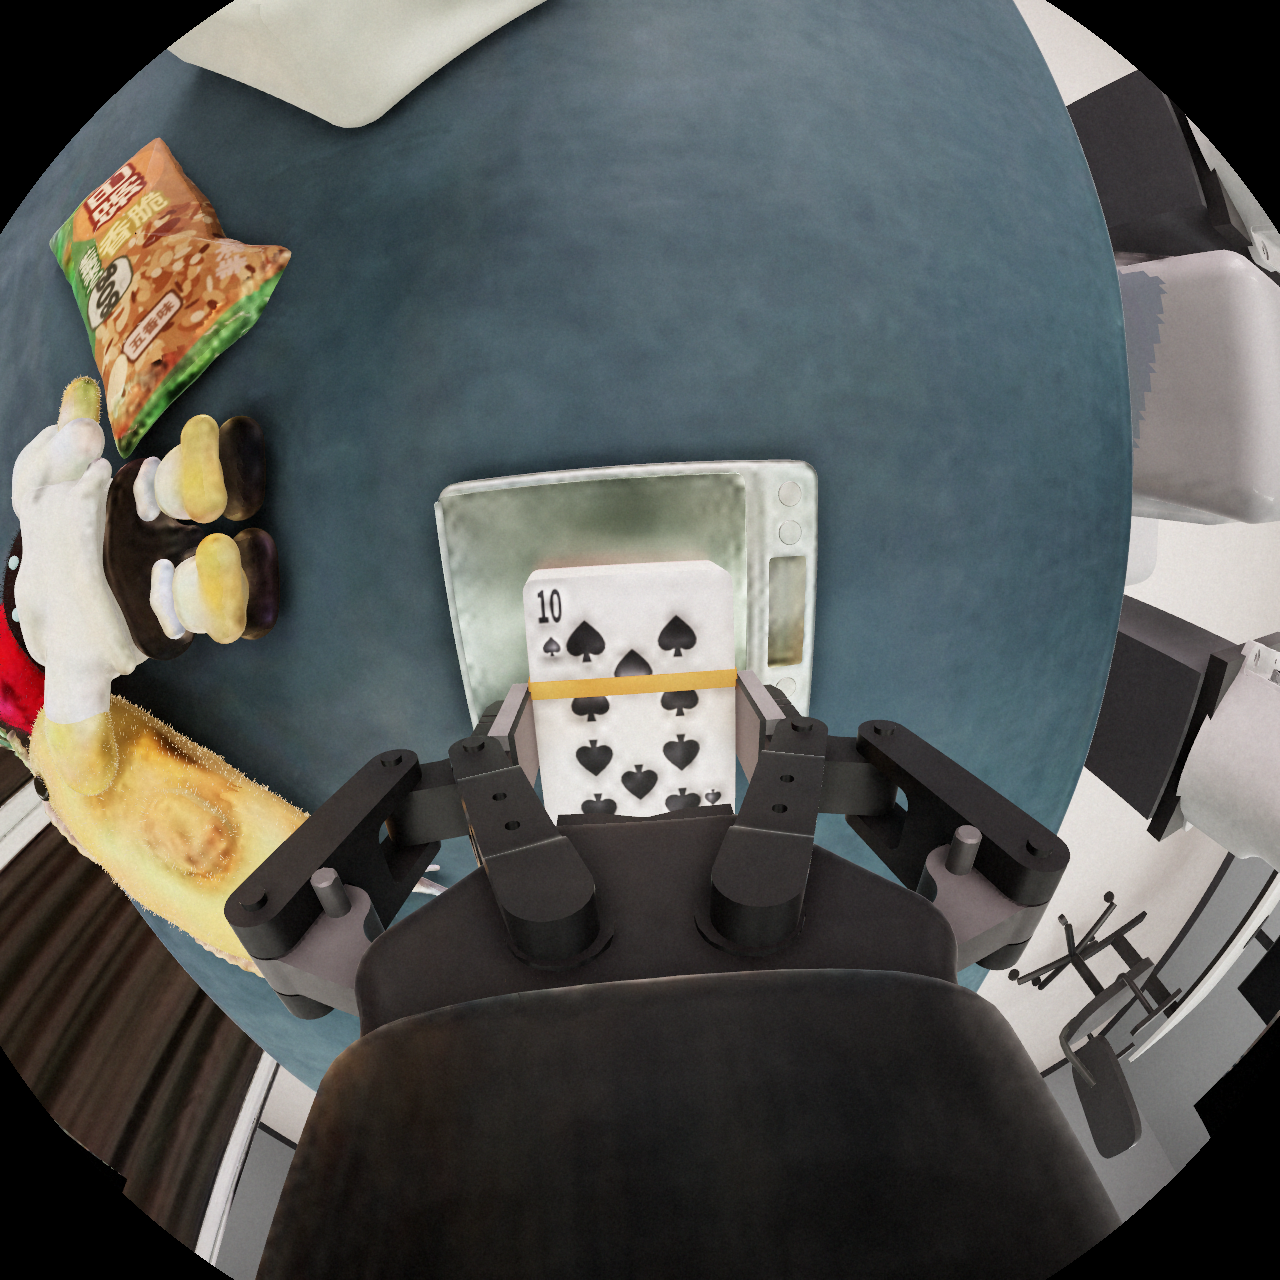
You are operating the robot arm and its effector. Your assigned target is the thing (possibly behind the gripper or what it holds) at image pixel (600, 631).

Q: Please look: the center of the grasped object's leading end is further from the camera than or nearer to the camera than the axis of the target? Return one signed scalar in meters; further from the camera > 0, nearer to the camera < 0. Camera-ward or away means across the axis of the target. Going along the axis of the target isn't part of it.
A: 0.0183
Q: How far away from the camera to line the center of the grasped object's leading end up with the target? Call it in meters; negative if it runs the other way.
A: -0.0183
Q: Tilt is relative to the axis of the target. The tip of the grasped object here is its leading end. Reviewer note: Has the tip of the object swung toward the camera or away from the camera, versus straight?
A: The tip has swung 11° away from the camera.
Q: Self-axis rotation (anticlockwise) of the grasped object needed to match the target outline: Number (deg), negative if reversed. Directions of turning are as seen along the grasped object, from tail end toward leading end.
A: 1
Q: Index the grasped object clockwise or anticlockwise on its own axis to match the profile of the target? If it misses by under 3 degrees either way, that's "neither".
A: neither
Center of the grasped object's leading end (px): (630, 702)
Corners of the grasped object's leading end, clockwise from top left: (525, 570), (719, 559), (723, 816), (551, 827)
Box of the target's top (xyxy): [435, 474, 746, 764]
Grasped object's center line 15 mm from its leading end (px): (631, 717)
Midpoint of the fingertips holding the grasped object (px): (634, 710)
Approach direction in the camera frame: [-0.06, -0.34, 0.94]
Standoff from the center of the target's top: 0.0163 m
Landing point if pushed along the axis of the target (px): (628, 681)
